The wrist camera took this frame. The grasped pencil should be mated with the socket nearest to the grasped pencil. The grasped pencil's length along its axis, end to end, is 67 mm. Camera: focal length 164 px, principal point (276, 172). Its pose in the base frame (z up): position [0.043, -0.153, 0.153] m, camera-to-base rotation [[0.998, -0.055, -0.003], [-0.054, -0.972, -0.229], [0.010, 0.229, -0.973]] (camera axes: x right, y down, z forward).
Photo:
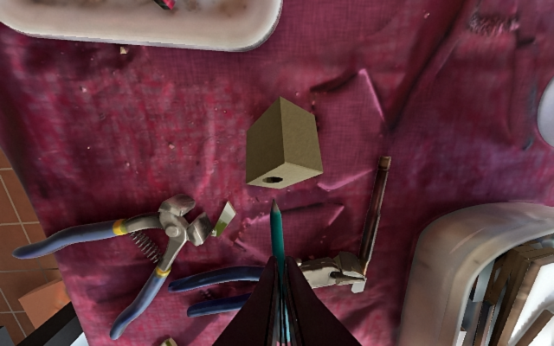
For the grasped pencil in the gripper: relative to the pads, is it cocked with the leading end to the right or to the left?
left
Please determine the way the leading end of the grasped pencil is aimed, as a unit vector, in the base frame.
[-0.02, 0.87, -0.50]
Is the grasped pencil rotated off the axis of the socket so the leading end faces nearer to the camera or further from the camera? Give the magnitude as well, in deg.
nearer, 3°
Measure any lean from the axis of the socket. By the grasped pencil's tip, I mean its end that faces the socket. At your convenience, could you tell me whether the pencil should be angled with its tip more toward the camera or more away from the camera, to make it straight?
Away
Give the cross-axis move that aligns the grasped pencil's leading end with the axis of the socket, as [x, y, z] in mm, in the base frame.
[0.0, 4.1, 6.3]
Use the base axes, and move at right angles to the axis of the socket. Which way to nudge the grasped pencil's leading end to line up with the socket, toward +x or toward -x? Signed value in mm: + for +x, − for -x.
0
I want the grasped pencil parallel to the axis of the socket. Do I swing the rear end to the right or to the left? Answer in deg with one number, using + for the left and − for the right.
1
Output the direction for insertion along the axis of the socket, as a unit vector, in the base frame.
[0.00, 0.84, -0.55]
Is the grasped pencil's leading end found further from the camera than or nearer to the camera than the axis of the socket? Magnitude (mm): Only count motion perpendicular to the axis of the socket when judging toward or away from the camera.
further, 8 mm
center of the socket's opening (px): (272, 180)
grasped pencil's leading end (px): (273, 199)
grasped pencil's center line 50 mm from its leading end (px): (280, 296)
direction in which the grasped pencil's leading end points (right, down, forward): [-0.07, -0.95, 0.29]
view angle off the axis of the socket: 73°
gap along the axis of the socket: 10 mm
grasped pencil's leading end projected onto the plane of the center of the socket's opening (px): (273, 183)
